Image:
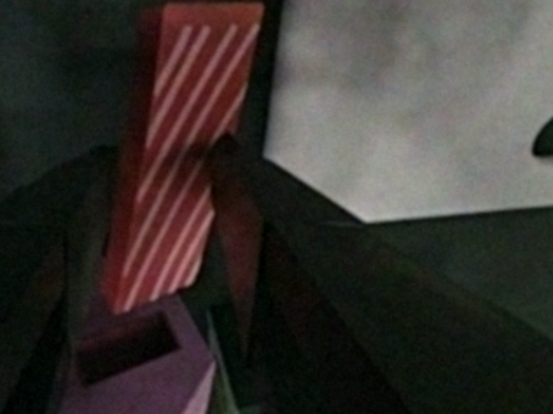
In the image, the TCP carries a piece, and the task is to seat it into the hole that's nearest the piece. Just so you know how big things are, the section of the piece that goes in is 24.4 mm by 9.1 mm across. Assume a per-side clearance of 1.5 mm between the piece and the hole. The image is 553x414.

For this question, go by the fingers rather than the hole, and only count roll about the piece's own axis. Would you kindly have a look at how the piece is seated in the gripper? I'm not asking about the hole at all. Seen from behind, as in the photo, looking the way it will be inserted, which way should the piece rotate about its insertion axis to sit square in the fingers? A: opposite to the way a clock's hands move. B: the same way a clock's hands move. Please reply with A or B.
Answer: B
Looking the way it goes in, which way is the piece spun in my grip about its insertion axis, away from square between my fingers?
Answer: Counterclockwise
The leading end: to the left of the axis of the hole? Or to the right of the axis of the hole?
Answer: right
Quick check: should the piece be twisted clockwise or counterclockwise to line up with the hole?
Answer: clockwise
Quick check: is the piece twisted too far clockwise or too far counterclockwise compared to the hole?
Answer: counterclockwise
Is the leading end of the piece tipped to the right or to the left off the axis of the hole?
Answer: left
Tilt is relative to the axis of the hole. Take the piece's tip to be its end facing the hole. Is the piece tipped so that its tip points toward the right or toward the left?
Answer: Its tip points toward the left.
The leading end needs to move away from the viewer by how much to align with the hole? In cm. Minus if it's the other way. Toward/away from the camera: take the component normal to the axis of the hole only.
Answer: -0.17
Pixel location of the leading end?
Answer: (148, 286)
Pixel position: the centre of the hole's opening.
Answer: (126, 345)
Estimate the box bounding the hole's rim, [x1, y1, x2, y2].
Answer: [73, 312, 179, 385]
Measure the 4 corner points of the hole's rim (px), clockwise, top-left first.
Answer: (73, 342), (161, 312), (179, 348), (85, 385)
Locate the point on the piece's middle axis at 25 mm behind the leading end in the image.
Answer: (162, 214)
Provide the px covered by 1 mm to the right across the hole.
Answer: 3.5
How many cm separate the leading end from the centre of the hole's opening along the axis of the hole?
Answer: 2.21 cm
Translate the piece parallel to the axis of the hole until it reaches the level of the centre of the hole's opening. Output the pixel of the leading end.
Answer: (142, 341)
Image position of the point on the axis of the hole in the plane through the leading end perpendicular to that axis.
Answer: (131, 289)
